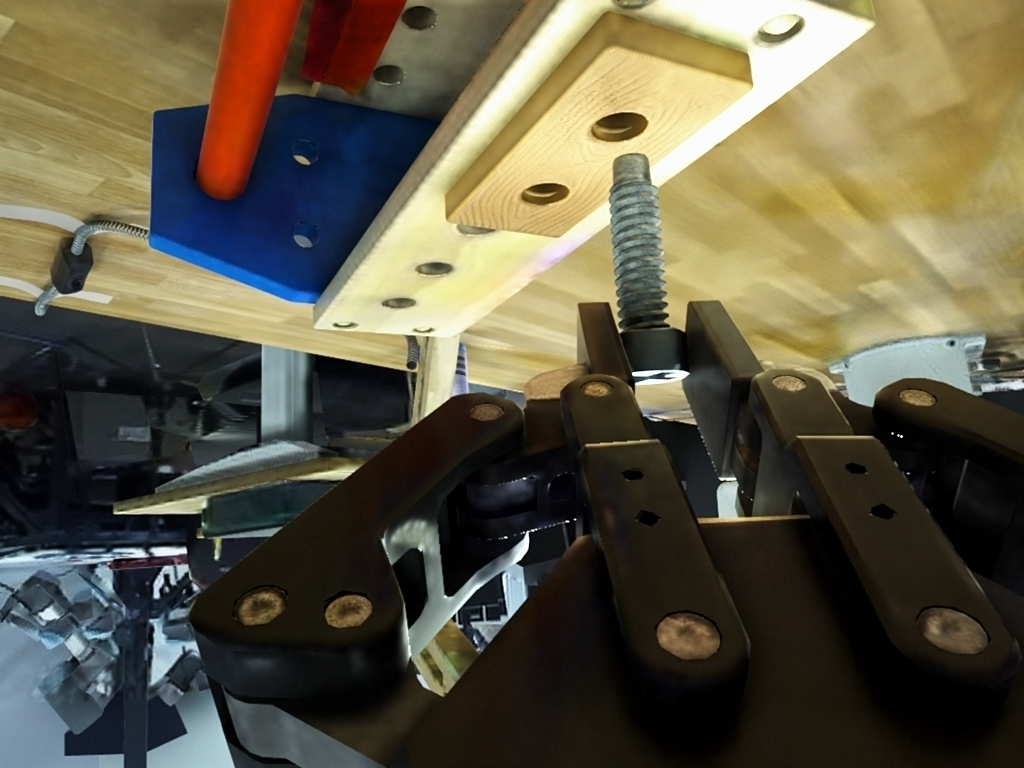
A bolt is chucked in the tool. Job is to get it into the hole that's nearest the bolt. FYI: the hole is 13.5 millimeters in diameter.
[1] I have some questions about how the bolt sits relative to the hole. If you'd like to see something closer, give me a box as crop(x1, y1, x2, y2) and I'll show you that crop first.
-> crop(360, 30, 730, 400)
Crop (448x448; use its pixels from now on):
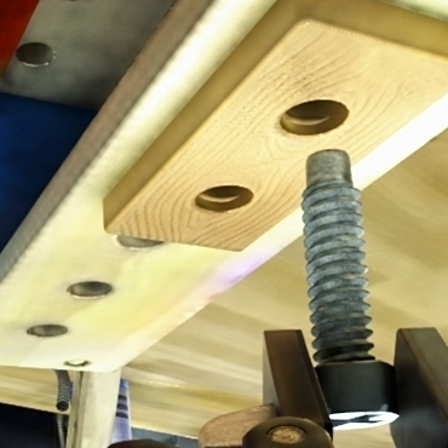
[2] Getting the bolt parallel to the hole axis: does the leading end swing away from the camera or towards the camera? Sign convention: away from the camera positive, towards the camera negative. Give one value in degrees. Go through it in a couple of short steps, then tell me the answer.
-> Leading end at (327, 156)
50 mm back along its center line: (348, 416)
If it were straight, that would be at (356, 412)
The difference has a component of 4.0 px away from the camera
At about 1.21 px/mm, that's 4.0 / 1.21 = 3.3 mm
Its back end leans asin(3.3 / 50) = 4° that way, so its leading end points towards the camera
So: +4
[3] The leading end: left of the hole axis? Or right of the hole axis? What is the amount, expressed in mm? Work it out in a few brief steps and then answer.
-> Leading end at (327, 156), hole at (314, 119)
Gap along the axis ≈ 11.4 mm
Pushed straight in, it lands at (321, 102)
Its miss has a component of 8.6 px right
Scale that way ≈ 5.21 px/mm
Offset = 8.6 / 5.21 = 1.7 mm
So: Right, 1.7 mm
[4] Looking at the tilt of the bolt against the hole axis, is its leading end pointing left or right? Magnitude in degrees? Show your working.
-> Leading end at (327, 156)
50 mm back along its center line: (348, 416)
If it were straight, that would be at (356, 412)
The difference has a component of 8.7 px left
At about 5.65 px/mm, that's 8.7 / 5.65 = 1.5 mm
Its back end leans asin(1.5 / 50) = 2° that way, so its leading end points right
So: Right, 2°
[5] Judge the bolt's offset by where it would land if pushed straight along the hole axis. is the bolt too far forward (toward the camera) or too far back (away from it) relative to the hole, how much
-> too far forward, 5.5 mm
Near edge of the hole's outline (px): (312, 100)
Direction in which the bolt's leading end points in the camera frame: [-0.06, -0.99, 0.15]
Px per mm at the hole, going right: 5.1
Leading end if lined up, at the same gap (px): (320, 171)
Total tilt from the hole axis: 4°
